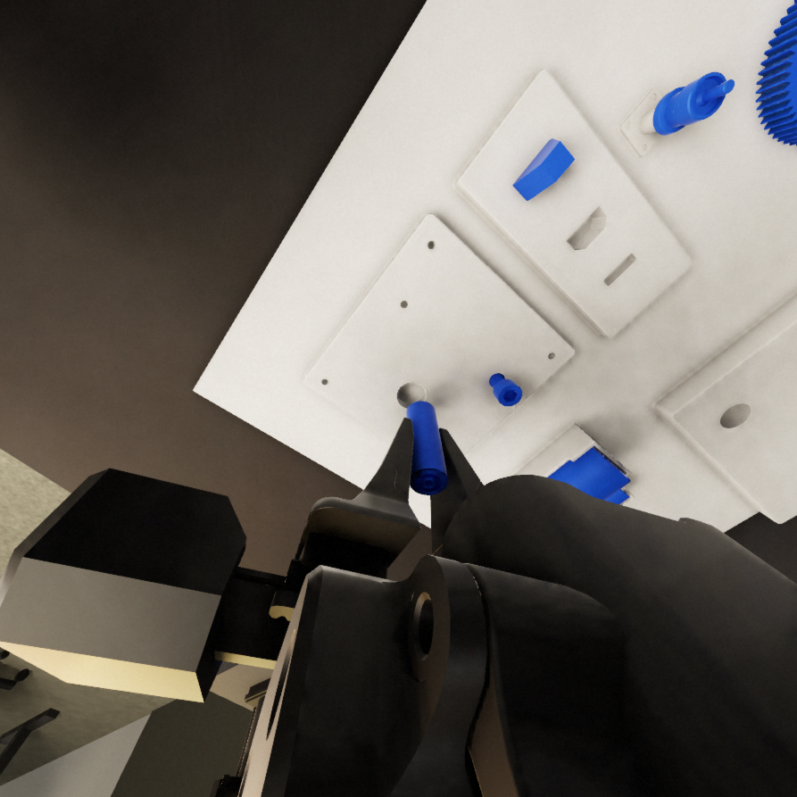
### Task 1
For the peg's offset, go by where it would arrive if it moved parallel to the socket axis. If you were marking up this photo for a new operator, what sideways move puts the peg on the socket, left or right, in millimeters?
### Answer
Left, 2.6 mm

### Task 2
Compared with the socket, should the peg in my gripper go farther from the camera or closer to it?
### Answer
It should go closer to the camera.

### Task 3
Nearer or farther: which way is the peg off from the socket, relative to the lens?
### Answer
Farther

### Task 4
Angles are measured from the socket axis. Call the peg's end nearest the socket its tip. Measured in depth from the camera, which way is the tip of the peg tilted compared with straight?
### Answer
Toward the camera

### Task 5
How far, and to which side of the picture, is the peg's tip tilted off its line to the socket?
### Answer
5° to the right

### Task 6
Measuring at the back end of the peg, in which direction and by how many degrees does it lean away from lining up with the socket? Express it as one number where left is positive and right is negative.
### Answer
+5°
